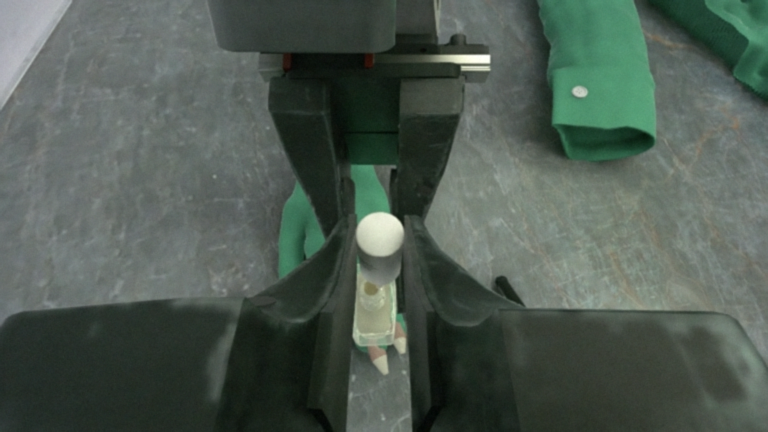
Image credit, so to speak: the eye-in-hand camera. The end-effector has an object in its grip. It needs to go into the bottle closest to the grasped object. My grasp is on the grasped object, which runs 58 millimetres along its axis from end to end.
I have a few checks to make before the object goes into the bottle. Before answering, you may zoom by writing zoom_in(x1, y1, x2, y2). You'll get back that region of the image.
zoom_in(320, 240, 420, 340)
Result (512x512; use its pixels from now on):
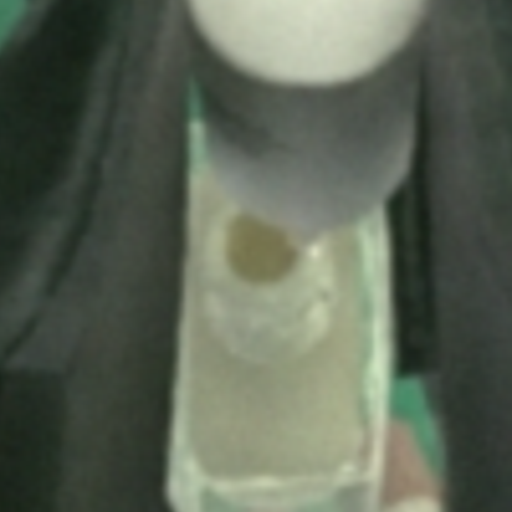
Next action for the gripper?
Swing the object's rear end 4° away from the camera, pivoting on its lower end. Move the object 4 mm left. Then push it straight in.
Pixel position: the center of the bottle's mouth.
(262, 243)
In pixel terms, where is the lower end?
(310, 235)
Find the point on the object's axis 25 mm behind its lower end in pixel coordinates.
(308, 140)
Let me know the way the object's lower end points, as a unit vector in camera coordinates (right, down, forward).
[0.00, 0.43, 0.90]
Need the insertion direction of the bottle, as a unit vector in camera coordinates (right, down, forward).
[0.01, 0.49, 0.87]
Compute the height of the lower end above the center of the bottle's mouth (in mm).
2
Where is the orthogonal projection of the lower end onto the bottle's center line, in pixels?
(261, 234)
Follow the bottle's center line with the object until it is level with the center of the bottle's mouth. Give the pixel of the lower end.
(311, 243)
